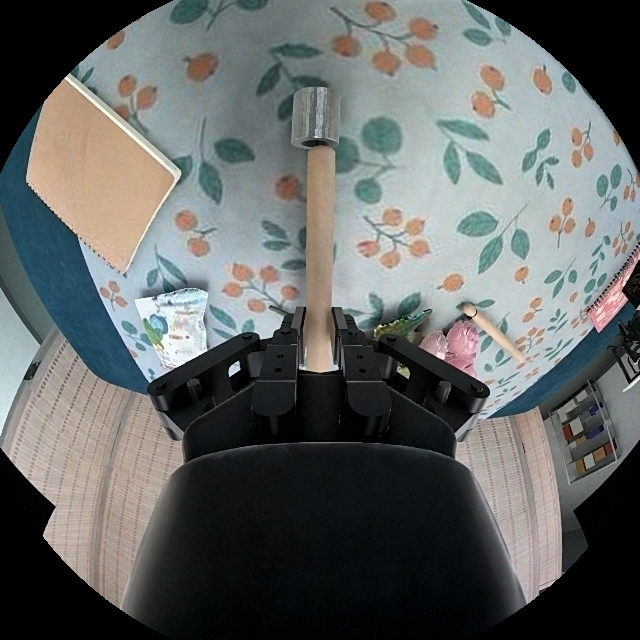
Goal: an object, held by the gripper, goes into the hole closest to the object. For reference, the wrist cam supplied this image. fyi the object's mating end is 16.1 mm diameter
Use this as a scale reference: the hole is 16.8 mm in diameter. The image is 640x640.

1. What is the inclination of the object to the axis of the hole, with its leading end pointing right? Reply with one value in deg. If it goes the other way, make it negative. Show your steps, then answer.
Leading end at (321, 146)
50 mm back along its center line: (320, 226)
If it were straight, that would be at (318, 226)
The difference has a component of 1.4 px right
At about 1.68 px/mm, that's 1.4 / 1.68 = 0.8 mm
Its rear end leans asin(0.8 / 50) = 1° that way, so its leading end points left
=> -1
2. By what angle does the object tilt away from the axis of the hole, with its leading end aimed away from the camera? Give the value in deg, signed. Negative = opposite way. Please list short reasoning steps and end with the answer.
If it were straight, the object would be seen about 75° from end-on
It's seen about 71° from end-on
Its rear end leans 75 - 71 = 4° towards the camera, so its leading end points away from the camera
=> 4
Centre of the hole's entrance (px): (315, 143)
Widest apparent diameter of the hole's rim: 29 px
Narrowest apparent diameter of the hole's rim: 7 px
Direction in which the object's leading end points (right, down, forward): [0.02, -0.93, -0.37]
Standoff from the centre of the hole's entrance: 1.8 mm
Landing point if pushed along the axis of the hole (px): (321, 144)
